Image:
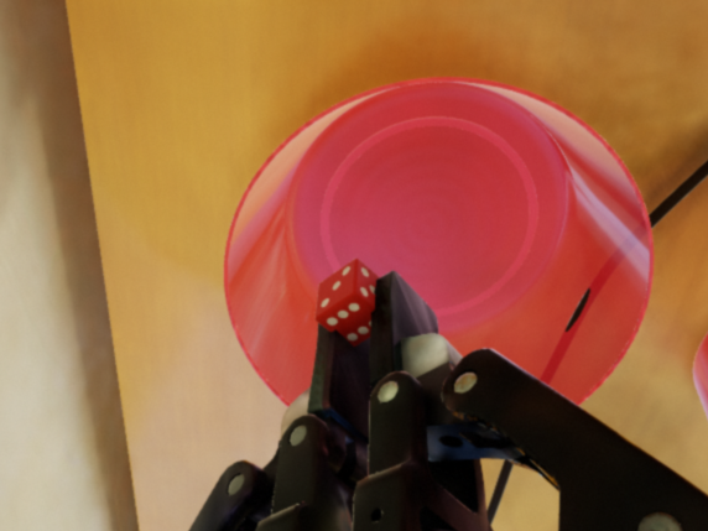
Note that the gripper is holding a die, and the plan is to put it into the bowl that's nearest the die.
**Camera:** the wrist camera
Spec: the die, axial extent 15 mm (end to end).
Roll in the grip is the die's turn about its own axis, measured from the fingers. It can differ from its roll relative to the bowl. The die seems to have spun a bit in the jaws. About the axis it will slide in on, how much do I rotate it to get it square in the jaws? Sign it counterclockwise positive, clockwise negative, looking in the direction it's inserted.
-5°
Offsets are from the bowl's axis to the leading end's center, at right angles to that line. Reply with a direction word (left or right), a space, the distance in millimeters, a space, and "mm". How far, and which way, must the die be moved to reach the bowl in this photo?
right 21.7 mm
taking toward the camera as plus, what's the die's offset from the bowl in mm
+7.8 mm
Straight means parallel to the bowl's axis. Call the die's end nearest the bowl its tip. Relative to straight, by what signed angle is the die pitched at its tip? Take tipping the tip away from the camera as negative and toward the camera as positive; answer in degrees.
+13°
